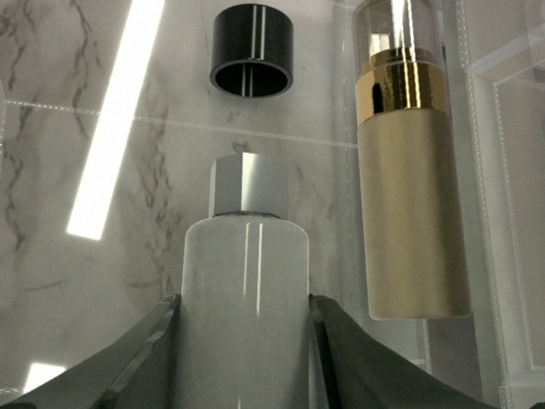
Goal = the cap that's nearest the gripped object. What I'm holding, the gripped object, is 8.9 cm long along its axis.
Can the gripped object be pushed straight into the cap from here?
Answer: No. Swing the gripped object's back end 4° further from the camera, pivoting on its leading end. Move the gripped object 0.013 m further from the camera. Then slide it straight in.
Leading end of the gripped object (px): (249, 167)
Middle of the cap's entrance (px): (251, 80)
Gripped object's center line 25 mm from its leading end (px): (246, 251)
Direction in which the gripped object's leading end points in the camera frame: [0.02, -0.95, 0.31]
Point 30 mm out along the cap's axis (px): (248, 166)
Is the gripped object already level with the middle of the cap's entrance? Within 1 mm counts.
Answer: No
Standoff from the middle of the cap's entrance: 0.034 m
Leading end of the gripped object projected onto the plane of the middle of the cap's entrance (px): (253, 61)
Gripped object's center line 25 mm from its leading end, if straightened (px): (246, 252)
